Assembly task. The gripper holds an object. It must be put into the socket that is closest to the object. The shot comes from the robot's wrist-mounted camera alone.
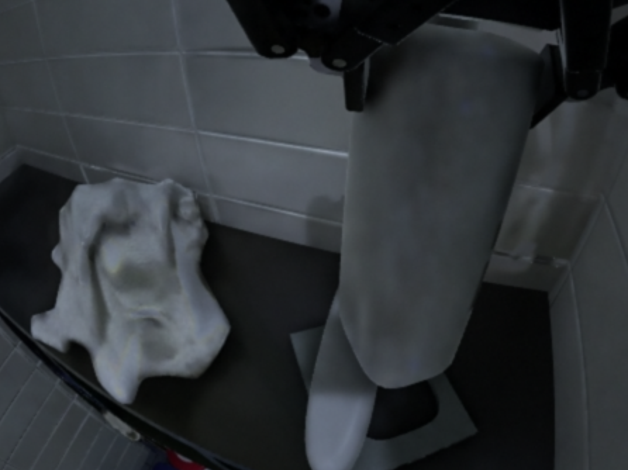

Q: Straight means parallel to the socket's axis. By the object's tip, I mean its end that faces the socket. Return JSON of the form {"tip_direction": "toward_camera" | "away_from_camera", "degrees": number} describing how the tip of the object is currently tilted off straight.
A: {"tip_direction": "toward_camera", "degrees": 8.8}

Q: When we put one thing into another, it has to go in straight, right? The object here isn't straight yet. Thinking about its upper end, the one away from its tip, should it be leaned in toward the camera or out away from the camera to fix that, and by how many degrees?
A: In toward the camera, 8.8 degrees.

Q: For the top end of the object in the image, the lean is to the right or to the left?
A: right

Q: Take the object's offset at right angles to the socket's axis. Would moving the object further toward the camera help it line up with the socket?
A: Yes

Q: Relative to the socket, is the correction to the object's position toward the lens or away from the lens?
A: Toward the lens
